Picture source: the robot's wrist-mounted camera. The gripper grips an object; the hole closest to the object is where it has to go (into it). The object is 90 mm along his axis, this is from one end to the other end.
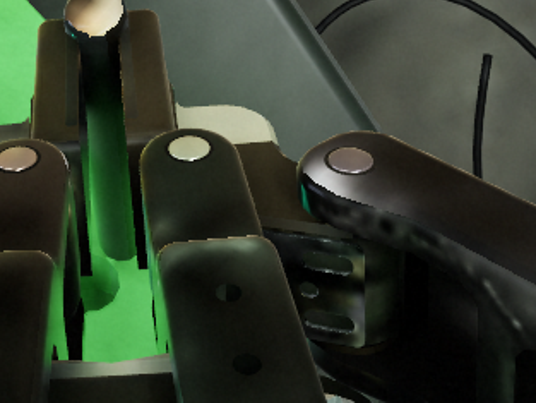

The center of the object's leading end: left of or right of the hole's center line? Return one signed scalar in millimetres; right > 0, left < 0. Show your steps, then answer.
Leading end at [121, 242], hole at [88, 282]
Gap along the axis ≈ 5.6 mm
Pushed straight in, it lands at [122, 256]
Its miss has a component of 37.5 px right
Scale that way ≈ 4.69 px/mm
Offset = 37.5 / 4.69 = 8.0 mm
So: +8.0

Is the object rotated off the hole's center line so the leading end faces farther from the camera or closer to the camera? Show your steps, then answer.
Leading end at [121, 242]
50 mm back along its center line: [107, 131]
If it were straight, that would be at [105, 87]
The difference has a component of 41.0 px closer to the camera
At about 4.38 px/mm, that's 41.0 / 4.38 = 9.4 mm
Its rear end leans asin(9.4 / 50) = 11° that way, so its leading end points farther from the camera
So: farther

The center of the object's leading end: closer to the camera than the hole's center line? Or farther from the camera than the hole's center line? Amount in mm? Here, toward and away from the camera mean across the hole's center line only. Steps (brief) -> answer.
Leading end at [121, 242], hole at [88, 282]
Gap along the axis ≈ 5.6 mm
Pushed straight in, it lands at [122, 256]
Its miss has a component of 21.4 px farther from the camera
Scale that way ≈ 4.21 px/mm
Offset = 21.4 / 4.21 = 5.1 mm
So: farther, 5.1 mm
